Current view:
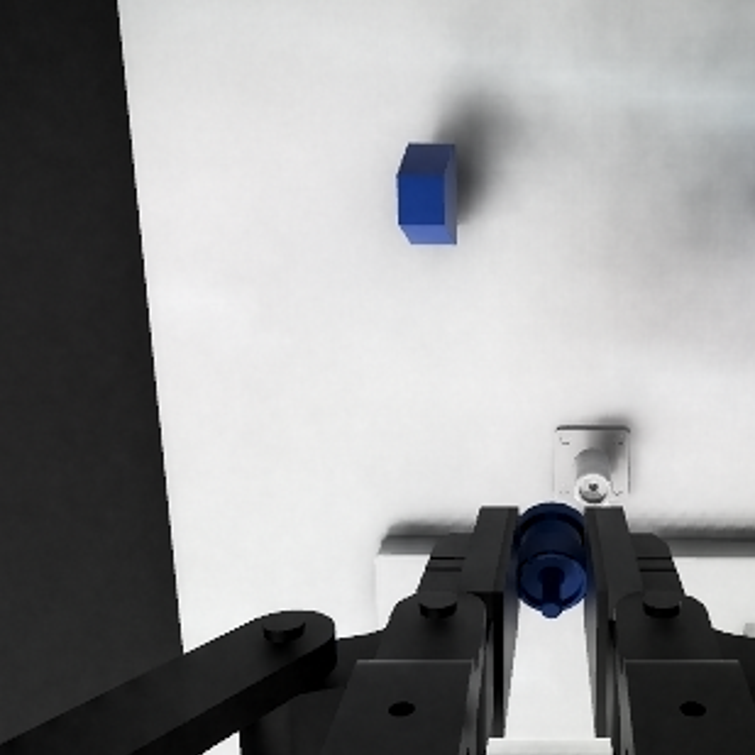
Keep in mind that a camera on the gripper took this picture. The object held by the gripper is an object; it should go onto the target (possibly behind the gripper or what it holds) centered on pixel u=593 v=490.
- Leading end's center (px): [551, 532]
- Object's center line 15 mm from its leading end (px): [551, 584]
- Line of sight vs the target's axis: 23 degrees
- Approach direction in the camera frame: [0.00, -0.23, 0.97]
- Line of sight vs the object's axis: 35 degrees
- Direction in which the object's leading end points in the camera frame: [-0.02, -0.39, 0.92]
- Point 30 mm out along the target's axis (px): [598, 556]
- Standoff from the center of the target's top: 26.7 mm
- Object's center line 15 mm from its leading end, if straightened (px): [550, 572]
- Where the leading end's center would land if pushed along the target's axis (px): [553, 477]
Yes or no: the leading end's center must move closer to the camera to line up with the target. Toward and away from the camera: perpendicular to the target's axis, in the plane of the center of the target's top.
No
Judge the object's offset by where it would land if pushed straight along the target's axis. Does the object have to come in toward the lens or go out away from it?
out
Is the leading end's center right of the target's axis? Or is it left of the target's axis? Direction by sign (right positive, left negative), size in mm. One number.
-8.6
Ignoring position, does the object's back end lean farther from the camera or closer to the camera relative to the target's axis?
Farther
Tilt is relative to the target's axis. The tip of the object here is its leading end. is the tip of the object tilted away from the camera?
no
